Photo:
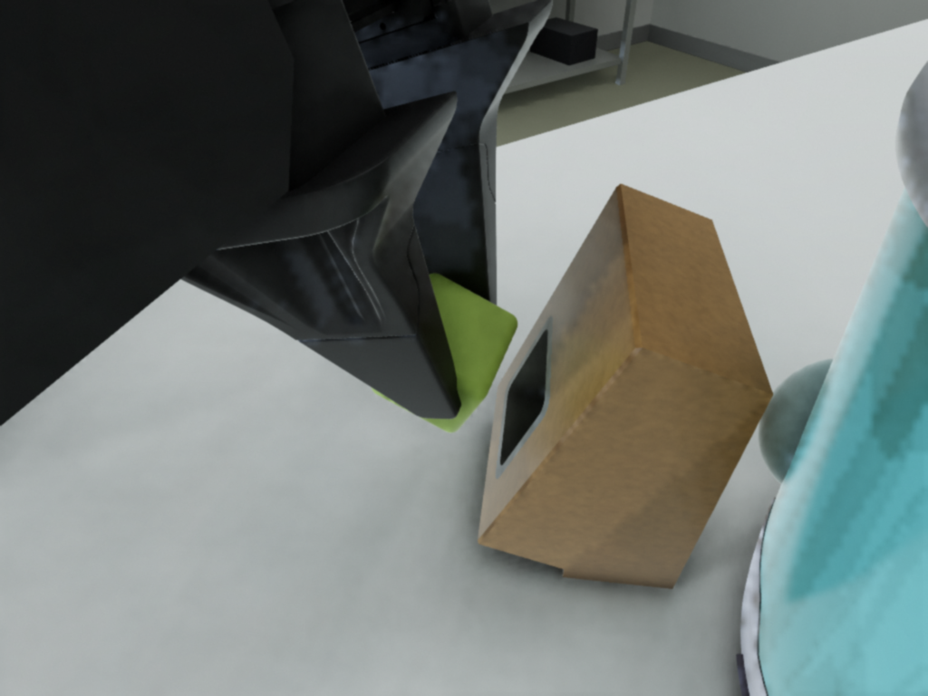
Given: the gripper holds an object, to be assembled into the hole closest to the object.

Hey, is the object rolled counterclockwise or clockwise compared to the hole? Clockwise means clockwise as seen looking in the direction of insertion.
Clockwise

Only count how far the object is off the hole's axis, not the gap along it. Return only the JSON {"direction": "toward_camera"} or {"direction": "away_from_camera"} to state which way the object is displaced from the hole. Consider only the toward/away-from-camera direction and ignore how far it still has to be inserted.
{"direction": "away_from_camera"}

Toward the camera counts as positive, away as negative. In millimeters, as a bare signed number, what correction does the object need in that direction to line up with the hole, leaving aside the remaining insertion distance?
1.5

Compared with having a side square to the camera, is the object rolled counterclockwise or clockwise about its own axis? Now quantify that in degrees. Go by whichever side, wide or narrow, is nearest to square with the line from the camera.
Counterclockwise, 32 deg

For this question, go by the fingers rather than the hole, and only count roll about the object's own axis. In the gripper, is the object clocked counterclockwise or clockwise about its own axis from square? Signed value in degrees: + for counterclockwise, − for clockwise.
-11

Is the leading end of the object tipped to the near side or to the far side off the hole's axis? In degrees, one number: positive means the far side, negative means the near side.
-4

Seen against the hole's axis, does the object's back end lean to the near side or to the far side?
Far side

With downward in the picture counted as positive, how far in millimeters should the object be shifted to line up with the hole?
+1.4 mm

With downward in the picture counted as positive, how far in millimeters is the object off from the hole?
-1.4 mm

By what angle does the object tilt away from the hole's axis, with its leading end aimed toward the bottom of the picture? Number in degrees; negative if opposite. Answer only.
10

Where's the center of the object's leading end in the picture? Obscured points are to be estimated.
(488, 379)

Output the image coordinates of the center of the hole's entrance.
(523, 397)

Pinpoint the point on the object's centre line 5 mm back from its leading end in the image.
(470, 369)

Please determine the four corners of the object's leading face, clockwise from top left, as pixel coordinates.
(523, 317), (486, 399), (454, 438), (489, 363)

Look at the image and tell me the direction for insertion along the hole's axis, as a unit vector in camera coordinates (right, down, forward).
[0.94, 0.32, 0.12]

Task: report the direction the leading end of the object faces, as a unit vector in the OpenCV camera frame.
[0.88, 0.48, 0.04]

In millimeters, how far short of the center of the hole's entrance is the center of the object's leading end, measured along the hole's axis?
10.0 mm

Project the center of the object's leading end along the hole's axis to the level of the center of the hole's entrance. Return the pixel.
(524, 391)

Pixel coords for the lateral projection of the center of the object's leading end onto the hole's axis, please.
(487, 384)
